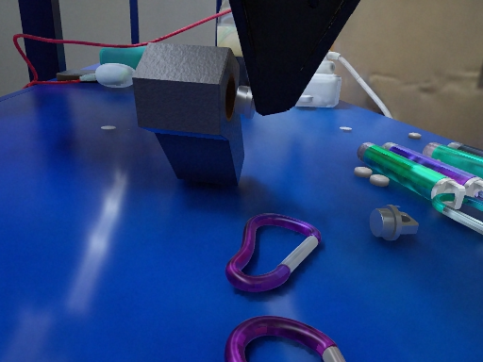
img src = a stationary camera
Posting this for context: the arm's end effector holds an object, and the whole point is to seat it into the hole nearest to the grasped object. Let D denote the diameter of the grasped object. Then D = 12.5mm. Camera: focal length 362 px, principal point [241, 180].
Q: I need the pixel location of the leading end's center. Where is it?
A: [237, 99]
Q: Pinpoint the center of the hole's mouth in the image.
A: [230, 97]
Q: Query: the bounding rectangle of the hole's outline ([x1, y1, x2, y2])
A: [225, 76, 235, 118]
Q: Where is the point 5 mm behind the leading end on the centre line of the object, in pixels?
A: [251, 101]
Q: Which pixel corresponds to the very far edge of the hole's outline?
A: [234, 97]
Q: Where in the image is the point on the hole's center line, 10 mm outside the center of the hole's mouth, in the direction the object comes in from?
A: [257, 99]
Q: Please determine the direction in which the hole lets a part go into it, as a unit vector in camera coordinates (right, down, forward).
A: [-0.98, -0.12, 0.16]
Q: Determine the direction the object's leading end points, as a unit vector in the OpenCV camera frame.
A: [-0.97, -0.20, 0.14]
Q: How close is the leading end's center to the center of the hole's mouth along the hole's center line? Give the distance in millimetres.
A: 3.0 mm
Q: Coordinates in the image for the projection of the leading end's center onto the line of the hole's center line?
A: [238, 98]
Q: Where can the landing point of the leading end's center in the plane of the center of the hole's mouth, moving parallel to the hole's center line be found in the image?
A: [229, 98]
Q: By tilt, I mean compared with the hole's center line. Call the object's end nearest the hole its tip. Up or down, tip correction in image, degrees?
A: Down 5°
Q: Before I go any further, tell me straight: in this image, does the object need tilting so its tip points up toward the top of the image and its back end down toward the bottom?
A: No
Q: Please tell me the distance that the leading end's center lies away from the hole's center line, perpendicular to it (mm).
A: 1.7
